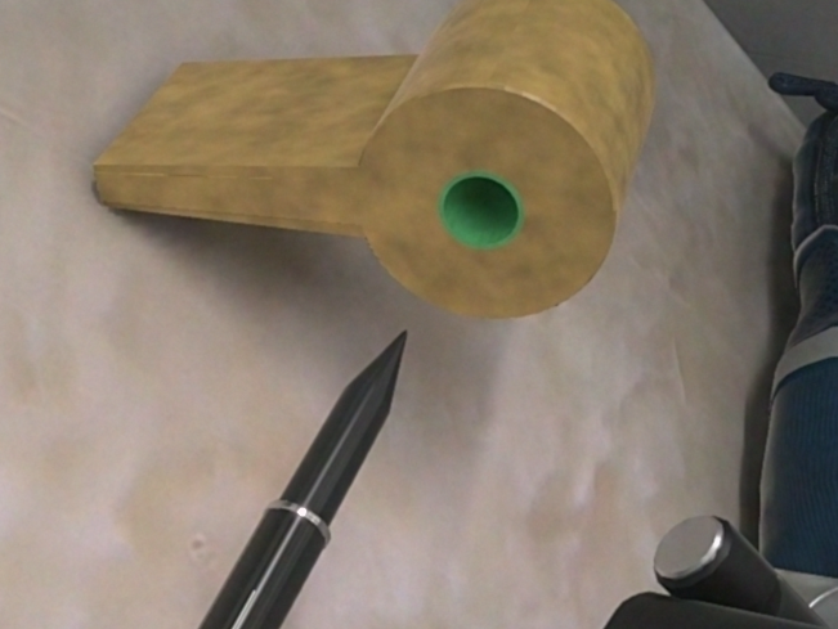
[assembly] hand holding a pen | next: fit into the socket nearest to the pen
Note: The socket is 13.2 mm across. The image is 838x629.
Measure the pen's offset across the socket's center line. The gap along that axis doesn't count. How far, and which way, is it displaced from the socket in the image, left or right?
2.9 mm left
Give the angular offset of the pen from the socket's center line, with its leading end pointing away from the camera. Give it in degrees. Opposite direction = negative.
-15
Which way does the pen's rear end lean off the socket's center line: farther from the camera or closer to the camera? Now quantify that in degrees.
farther, 15 deg
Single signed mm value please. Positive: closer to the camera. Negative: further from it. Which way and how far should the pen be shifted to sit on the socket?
7.7
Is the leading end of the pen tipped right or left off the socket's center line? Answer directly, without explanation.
right
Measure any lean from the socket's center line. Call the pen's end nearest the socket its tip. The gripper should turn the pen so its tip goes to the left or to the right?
So the tip goes to the left.
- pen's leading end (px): (406, 329)
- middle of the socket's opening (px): (480, 210)
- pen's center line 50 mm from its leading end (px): (268, 574)
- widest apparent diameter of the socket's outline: 77 px
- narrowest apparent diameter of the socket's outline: 66 px
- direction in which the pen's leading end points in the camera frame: [0.45, -0.79, 0.42]
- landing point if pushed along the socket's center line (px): (450, 238)
